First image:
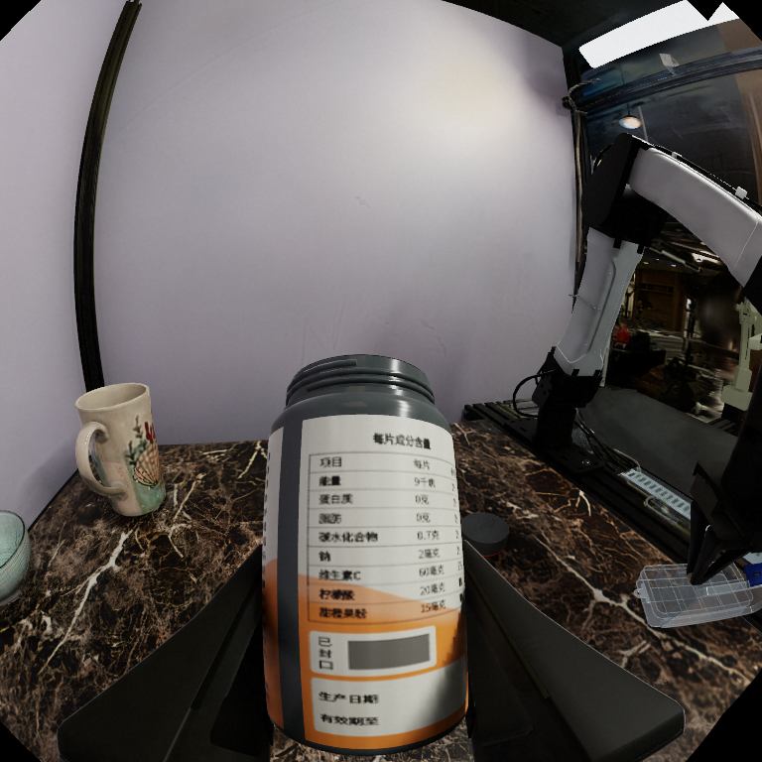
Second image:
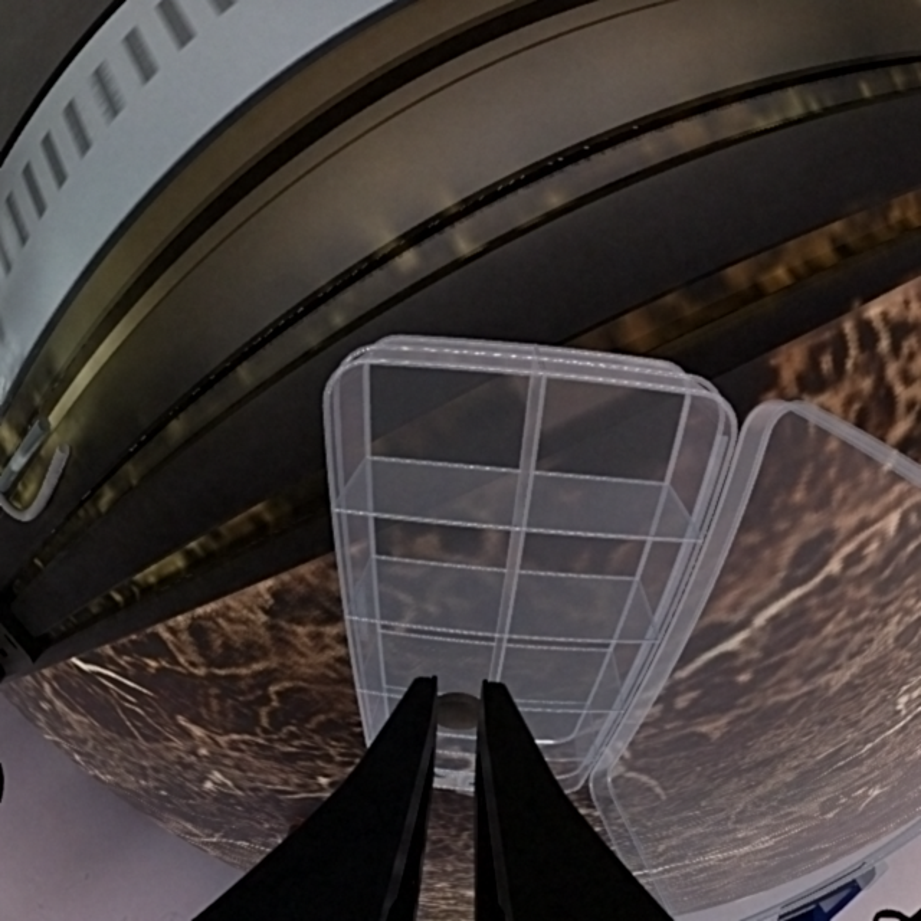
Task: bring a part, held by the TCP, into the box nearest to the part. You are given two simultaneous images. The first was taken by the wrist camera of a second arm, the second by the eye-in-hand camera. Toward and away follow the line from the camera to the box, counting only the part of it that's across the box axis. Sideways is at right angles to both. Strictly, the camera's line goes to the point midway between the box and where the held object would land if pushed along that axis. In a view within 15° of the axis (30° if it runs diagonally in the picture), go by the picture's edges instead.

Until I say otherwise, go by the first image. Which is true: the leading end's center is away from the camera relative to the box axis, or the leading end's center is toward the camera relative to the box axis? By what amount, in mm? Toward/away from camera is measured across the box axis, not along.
13.2 mm toward
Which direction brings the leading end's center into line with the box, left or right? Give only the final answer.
Right
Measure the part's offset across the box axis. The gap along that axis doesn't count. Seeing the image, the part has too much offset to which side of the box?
The left
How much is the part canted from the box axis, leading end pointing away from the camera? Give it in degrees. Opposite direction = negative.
1
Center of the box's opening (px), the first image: (696, 573)
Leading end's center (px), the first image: (691, 579)
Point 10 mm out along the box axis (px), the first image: (700, 566)
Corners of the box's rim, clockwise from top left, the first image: (682, 564), (699, 563), (710, 583), (692, 584)
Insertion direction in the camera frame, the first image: [-0.02, 0.96, 0.28]
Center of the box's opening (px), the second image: (424, 667)
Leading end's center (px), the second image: (458, 703)
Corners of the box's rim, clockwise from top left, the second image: (348, 618), (503, 636), (491, 706), (359, 689)
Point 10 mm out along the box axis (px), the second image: (417, 706)
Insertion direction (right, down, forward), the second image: [0.09, -0.43, 0.90]
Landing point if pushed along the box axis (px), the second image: (459, 700)
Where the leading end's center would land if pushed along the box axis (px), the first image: (690, 579)
